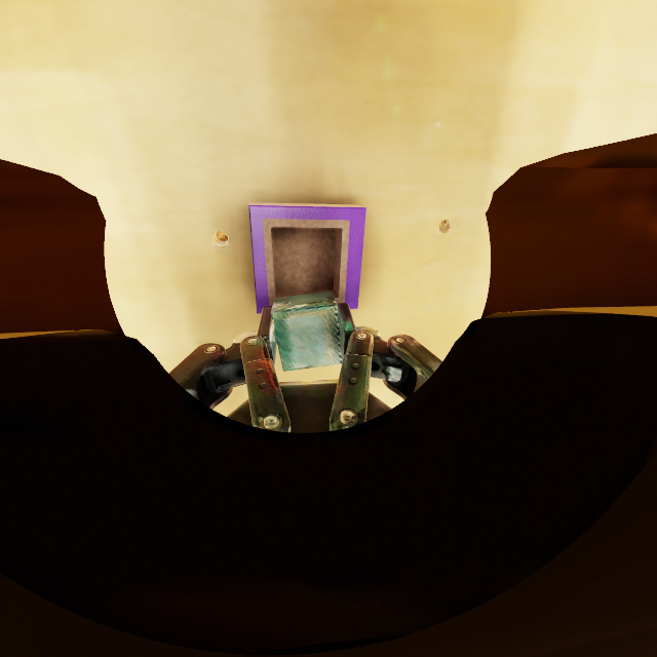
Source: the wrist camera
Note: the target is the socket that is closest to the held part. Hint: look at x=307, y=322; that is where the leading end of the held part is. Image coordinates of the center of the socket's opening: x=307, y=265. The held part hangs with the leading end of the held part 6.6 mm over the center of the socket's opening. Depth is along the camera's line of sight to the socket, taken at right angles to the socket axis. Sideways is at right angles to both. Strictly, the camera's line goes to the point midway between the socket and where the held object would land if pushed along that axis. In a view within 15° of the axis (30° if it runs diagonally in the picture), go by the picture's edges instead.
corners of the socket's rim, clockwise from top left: x=271, y=227, x=342, y=227, x=338, y=298, x=274, y=300
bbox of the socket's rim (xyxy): [271, 227, 342, 300]
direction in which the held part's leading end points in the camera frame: [-0.08, -0.42, 0.90]
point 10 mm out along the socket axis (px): x=309, y=269
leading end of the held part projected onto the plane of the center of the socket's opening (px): x=306, y=318

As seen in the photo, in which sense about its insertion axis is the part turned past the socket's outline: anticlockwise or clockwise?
anticlockwise

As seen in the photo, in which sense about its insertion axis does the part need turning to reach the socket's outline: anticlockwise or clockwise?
clockwise

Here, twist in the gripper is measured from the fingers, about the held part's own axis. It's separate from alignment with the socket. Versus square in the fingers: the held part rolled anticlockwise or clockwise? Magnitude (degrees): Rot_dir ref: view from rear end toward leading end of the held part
6° anticlockwise

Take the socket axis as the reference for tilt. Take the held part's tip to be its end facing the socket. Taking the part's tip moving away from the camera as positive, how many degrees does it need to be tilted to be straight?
-4°

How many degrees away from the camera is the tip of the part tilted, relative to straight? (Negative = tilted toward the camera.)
4°

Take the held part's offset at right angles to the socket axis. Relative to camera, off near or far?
Far

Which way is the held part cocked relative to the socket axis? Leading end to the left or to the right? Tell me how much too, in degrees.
6° right
